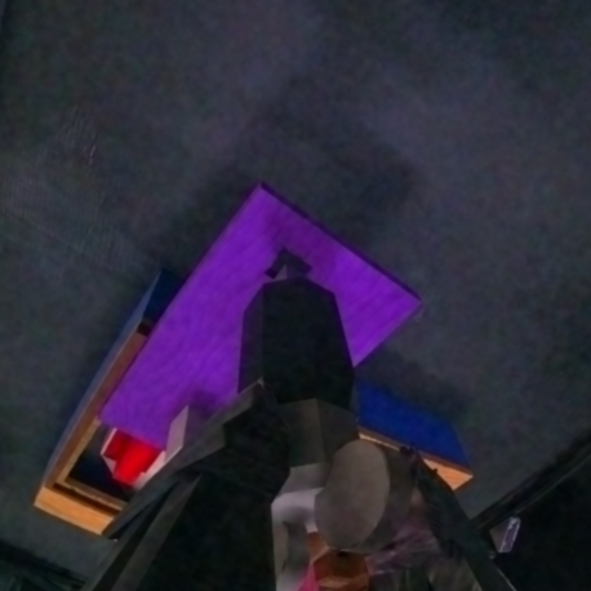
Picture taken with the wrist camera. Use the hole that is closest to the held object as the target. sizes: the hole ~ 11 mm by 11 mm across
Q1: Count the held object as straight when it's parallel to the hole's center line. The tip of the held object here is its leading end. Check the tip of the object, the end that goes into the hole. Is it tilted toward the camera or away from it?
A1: Away from it
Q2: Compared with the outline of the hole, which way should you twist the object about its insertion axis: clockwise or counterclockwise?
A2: Twist it clockwise.
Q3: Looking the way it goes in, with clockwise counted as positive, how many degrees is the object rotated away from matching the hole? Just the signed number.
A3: -4
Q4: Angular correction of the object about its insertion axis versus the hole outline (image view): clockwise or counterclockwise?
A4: clockwise
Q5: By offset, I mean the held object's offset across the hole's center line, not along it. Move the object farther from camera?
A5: No
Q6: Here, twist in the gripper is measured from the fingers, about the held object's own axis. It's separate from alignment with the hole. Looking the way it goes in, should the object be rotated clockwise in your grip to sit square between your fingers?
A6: Yes
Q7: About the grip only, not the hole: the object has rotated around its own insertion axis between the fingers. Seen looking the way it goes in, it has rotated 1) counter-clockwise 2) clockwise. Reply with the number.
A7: 1
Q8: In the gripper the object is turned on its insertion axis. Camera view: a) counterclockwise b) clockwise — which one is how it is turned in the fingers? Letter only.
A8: a
